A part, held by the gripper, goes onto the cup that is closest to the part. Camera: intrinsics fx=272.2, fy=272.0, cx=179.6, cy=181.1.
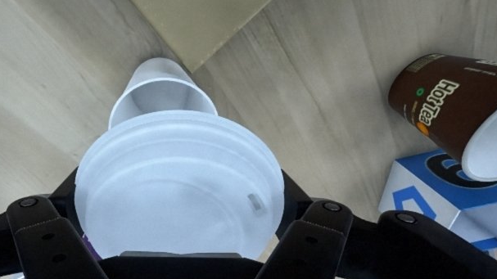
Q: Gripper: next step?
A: Swing the part's back end 6 degrees to the right, pivoting on its leading end. Move the part 2.9 mm to the left and 13.3 mm away from the viewer. Then slide it straight on.
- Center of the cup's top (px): x=165, y=133
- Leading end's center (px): x=179, y=207
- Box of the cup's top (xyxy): [108, 77, 219, 177]
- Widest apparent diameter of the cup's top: 112 px
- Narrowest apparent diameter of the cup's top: 100 px
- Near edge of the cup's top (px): x=158, y=77
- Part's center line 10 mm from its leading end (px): x=179, y=225
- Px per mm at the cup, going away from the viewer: 1.3
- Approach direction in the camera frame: [-0.09, -0.61, 0.79]
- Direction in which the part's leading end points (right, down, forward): [0.01, -0.61, 0.79]
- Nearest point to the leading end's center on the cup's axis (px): x=175, y=229
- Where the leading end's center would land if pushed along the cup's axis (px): x=167, y=115
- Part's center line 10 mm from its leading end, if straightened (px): x=181, y=225
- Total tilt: 6 degrees
